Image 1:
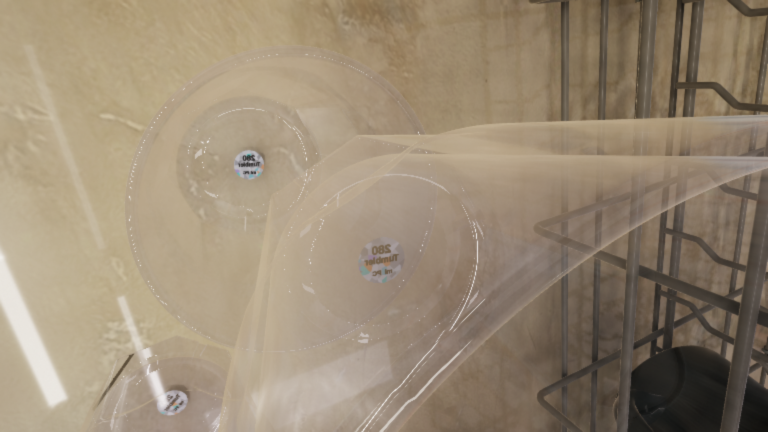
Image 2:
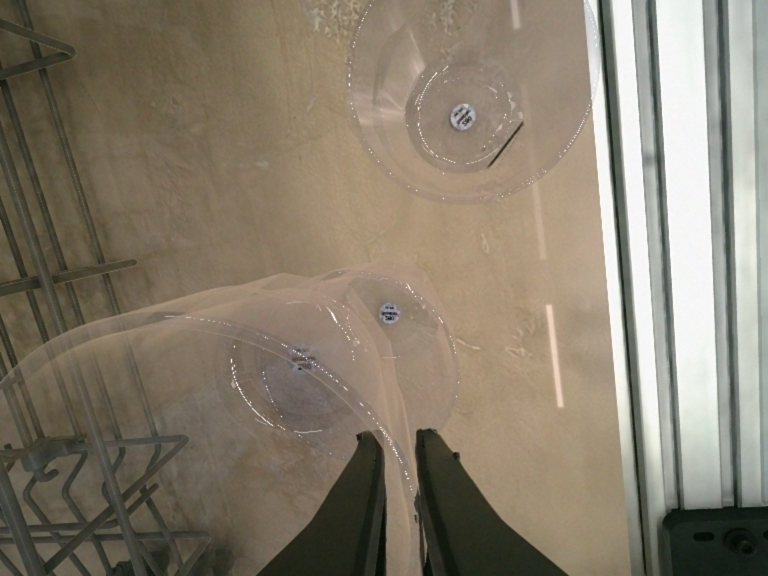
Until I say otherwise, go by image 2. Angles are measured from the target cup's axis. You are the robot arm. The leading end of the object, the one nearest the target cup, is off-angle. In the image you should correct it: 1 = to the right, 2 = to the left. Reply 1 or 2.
1

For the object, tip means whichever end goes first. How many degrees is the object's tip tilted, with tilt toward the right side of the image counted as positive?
-7°

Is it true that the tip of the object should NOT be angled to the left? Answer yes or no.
yes

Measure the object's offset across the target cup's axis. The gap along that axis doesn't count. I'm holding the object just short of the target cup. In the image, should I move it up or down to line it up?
down

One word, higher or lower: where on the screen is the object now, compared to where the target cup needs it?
higher

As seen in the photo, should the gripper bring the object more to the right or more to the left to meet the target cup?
It should bring it more to the right.

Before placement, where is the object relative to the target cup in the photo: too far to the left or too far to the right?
It's too far to the left.

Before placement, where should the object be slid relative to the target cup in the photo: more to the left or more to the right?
It should be slid more to the right.
